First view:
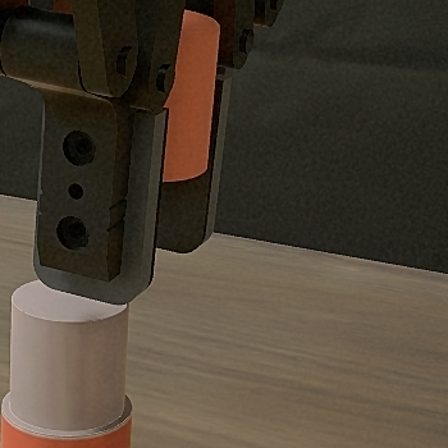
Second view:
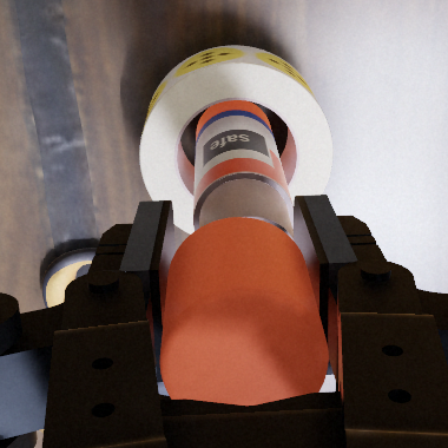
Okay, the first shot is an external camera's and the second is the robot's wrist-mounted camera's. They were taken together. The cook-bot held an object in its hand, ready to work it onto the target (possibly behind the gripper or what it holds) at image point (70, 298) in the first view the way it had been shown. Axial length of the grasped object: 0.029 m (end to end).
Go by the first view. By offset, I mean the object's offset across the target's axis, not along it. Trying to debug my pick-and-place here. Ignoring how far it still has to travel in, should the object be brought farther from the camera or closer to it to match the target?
Farther
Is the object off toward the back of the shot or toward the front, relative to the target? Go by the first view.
Toward the front
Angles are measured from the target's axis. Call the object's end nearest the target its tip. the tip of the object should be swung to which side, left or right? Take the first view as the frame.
right
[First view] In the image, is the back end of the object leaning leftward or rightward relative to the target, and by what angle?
Rightward, 2.0°
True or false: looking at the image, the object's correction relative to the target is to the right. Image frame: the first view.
False
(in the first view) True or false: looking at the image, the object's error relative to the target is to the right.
True
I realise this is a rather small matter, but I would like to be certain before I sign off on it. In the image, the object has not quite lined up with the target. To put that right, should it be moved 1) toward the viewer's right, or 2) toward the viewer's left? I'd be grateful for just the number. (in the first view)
2
